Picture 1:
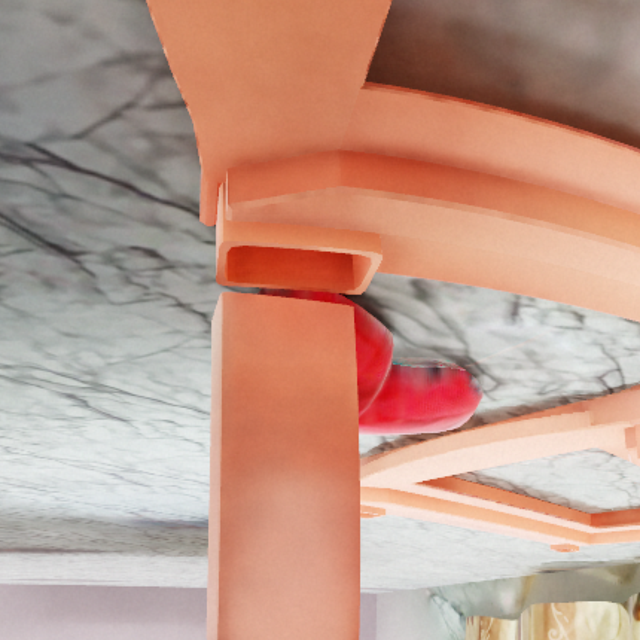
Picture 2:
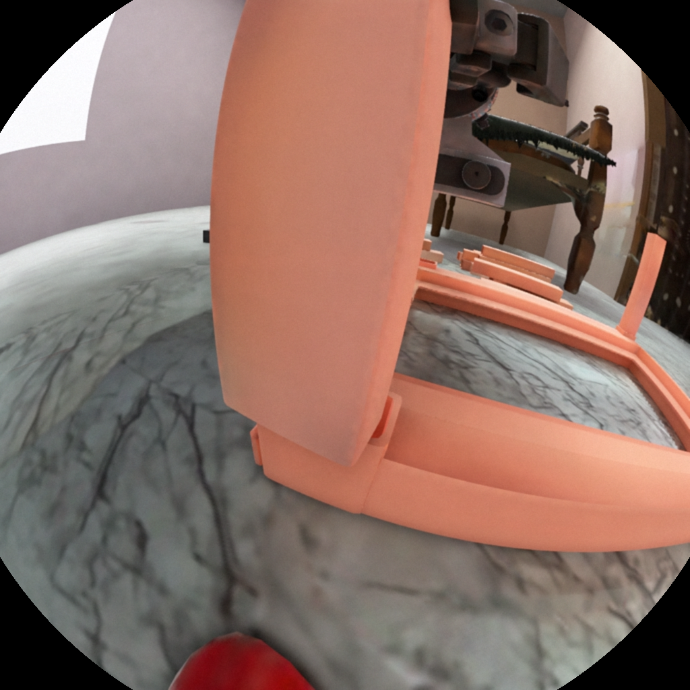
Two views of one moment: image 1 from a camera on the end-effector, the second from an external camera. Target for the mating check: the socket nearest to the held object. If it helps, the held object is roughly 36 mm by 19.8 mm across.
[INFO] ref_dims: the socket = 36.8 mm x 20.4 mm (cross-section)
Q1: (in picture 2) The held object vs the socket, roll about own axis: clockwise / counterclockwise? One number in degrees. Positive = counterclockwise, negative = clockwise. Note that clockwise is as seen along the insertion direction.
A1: -5.1
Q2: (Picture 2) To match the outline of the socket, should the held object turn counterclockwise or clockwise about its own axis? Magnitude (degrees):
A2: counterclockwise, 5.1°
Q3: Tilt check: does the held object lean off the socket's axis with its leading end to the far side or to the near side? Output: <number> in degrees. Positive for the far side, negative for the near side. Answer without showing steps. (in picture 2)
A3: -0.8
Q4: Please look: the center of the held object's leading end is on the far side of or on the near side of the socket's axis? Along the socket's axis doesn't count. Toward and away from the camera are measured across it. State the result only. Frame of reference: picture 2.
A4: near side
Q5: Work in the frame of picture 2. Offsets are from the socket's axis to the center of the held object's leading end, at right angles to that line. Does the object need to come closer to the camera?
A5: No.
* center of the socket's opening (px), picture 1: (296, 268)
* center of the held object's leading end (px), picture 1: (281, 314)
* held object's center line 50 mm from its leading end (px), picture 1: (283, 489)
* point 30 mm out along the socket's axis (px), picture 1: (299, 373)
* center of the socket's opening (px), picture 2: (330, 398)
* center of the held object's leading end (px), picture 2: (301, 409)
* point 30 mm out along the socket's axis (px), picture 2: (341, 303)
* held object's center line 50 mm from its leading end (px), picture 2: (319, 184)
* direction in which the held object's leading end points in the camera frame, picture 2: [-0.12, 0.87, 0.48]
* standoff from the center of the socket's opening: 7 mm
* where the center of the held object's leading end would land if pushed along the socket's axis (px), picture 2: (301, 428)
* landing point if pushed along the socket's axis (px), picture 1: (280, 293)
